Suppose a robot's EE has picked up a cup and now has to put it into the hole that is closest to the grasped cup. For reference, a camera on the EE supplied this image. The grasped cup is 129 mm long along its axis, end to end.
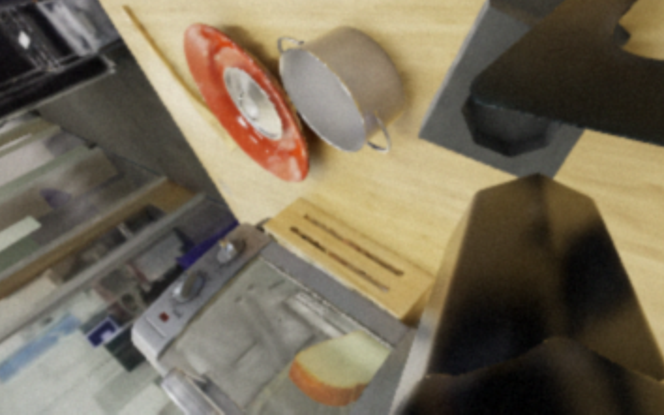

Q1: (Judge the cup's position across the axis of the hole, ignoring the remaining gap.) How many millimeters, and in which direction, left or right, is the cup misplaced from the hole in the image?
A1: 1.7 mm, right
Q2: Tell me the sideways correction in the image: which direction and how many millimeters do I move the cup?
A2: Left, 1.7 mm
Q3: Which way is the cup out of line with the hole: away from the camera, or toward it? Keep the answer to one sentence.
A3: It is out of line toward the camera.
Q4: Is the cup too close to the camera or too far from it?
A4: Too close
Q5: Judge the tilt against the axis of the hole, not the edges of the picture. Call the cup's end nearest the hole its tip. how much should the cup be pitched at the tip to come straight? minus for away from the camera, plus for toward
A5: +10.3°
